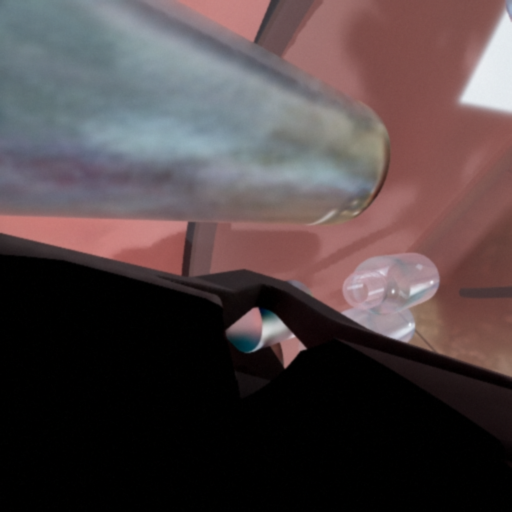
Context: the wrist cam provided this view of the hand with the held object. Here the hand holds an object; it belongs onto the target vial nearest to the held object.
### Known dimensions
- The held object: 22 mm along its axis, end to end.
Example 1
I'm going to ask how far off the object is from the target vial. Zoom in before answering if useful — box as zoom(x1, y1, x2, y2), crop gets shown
zoom(210, 220, 400, 410)
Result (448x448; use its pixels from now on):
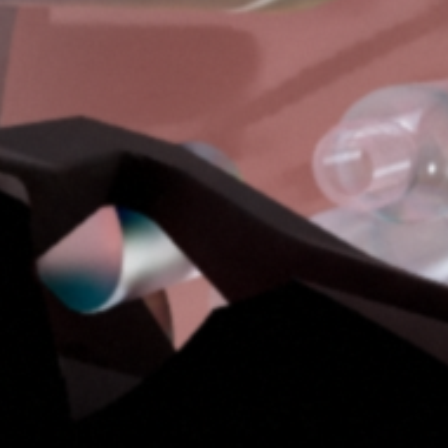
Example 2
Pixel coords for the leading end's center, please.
(199, 205)
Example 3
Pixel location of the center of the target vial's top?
(347, 168)
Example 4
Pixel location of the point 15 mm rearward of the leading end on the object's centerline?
(115, 226)
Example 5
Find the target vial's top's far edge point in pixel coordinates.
(313, 176)
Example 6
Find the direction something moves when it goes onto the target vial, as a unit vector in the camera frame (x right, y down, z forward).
[0.72, -0.05, 0.69]
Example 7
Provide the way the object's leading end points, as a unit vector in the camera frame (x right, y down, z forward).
[0.72, -0.05, 0.69]
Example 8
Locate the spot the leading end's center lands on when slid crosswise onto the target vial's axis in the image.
(227, 197)
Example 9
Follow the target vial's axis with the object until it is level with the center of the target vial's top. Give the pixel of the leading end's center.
(320, 175)
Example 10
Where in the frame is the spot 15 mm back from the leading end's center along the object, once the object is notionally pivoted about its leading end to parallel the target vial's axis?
(116, 226)
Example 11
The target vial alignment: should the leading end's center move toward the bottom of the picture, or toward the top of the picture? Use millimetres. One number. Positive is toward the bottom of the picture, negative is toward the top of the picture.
-0.2
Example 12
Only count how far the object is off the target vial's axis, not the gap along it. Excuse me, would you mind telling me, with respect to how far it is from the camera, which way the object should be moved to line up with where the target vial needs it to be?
Nearer the camera
